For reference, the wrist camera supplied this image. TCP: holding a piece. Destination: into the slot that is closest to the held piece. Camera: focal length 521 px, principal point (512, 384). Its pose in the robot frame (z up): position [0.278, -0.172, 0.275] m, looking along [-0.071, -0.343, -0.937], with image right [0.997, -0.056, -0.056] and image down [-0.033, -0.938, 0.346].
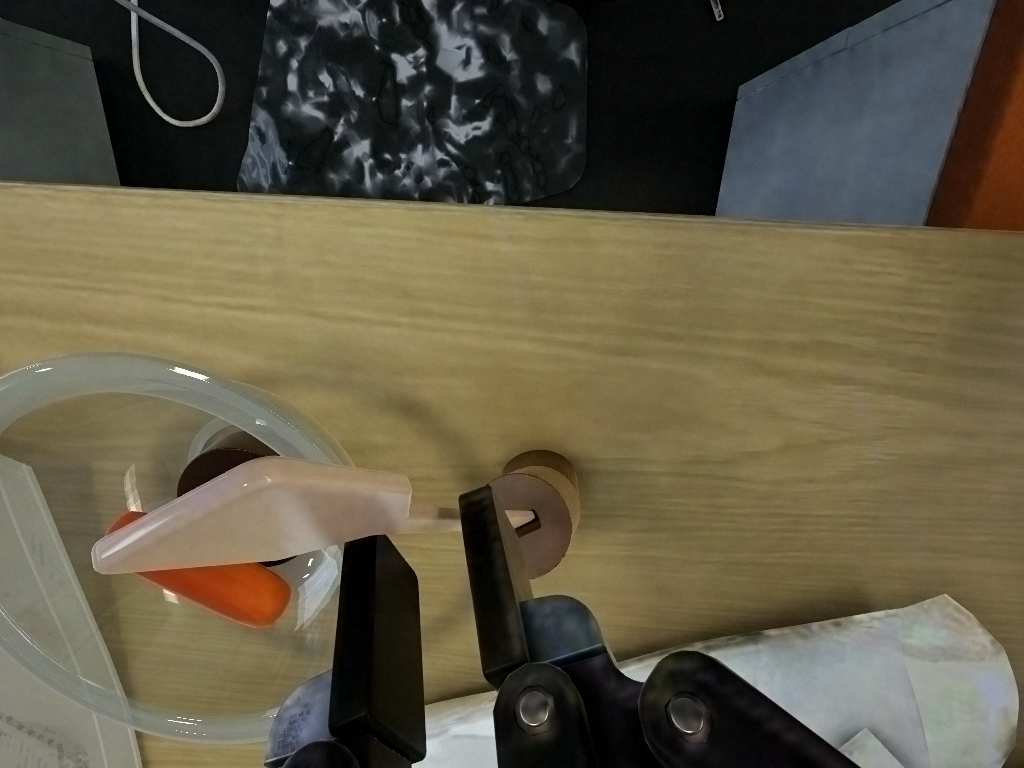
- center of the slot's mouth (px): (518, 526)
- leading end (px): (520, 521)
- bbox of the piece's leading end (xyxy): [506, 510, 535, 531]
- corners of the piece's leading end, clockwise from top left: (506, 523), (532, 510), (535, 518), (509, 531)
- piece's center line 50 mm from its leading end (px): (478, 520)
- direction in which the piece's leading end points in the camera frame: [0.24, 0.25, 0.94]

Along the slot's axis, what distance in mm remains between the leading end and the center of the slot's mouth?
Hard to tell when looking along the axis: roughly 0 to 8 mm. A side view would settle it.
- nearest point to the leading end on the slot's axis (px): (516, 528)
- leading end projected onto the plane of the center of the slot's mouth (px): (522, 519)

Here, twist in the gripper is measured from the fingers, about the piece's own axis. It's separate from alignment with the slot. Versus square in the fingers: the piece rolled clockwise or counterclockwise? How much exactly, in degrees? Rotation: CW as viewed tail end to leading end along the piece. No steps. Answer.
counterclockwise, 5 degrees

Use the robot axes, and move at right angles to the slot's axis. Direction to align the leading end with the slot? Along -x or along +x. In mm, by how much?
-x, 1.5 mm

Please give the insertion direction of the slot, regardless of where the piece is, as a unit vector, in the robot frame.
[0.12, -0.43, -0.89]

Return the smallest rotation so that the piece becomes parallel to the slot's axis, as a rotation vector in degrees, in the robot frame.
[9, 3, 0]

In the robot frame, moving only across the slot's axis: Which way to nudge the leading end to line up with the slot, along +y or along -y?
-y

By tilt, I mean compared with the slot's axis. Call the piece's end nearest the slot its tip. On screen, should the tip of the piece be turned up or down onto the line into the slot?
up

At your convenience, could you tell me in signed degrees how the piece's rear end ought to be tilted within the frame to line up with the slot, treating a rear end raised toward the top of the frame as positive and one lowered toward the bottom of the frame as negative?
-9°

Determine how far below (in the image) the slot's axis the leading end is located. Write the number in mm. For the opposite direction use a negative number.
-2.6

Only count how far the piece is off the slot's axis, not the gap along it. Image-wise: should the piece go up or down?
Down

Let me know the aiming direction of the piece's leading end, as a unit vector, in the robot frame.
[0.17, -0.57, -0.81]

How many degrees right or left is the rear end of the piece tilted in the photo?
3° left.

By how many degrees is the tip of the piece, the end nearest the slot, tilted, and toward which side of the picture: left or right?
3° to the right
